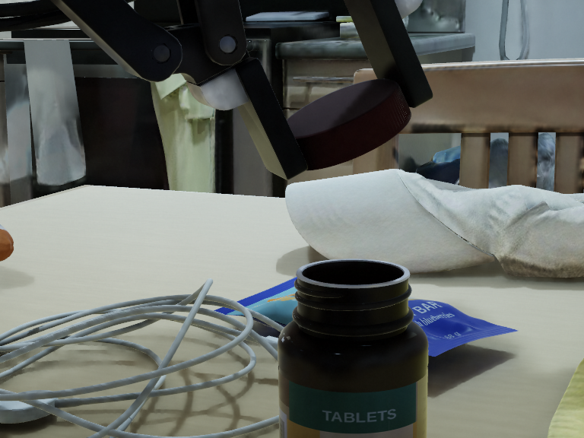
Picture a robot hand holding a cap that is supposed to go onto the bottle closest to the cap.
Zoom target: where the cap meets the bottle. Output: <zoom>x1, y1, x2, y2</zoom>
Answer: <zoom>250, 100, 560, 410</zoom>
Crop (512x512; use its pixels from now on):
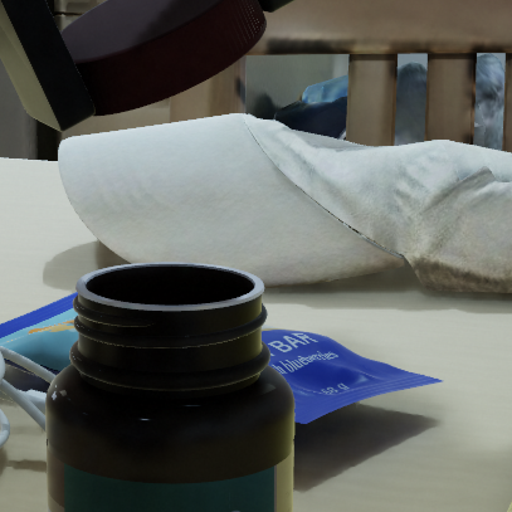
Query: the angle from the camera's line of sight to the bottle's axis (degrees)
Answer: 76
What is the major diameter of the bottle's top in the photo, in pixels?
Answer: 189
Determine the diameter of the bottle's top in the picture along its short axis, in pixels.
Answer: 46
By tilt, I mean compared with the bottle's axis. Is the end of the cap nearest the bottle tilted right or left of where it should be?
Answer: right
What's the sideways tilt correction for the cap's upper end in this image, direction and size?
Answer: Right, 22°
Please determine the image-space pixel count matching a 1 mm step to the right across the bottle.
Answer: 5.4
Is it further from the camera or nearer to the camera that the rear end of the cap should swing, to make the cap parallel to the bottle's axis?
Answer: Further
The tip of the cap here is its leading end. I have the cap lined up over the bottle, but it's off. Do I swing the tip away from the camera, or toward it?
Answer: Toward the camera.
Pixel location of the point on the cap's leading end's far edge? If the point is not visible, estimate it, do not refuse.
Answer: x=157, y=32
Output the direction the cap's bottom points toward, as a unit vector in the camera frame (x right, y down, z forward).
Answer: [0.40, 0.85, 0.34]
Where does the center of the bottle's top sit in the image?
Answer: x=169, y=283
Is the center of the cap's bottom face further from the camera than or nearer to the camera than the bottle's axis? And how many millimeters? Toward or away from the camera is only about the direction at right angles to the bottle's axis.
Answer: 12 mm further
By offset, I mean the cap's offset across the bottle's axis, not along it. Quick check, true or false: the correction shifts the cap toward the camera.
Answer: True
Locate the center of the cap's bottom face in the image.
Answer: x=164, y=62
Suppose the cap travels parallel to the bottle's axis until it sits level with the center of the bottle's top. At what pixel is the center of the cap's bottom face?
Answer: x=164, y=268
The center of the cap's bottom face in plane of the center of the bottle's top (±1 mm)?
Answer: No
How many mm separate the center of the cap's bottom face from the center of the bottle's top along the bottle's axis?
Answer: 40 mm
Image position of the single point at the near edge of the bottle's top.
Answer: x=170, y=308
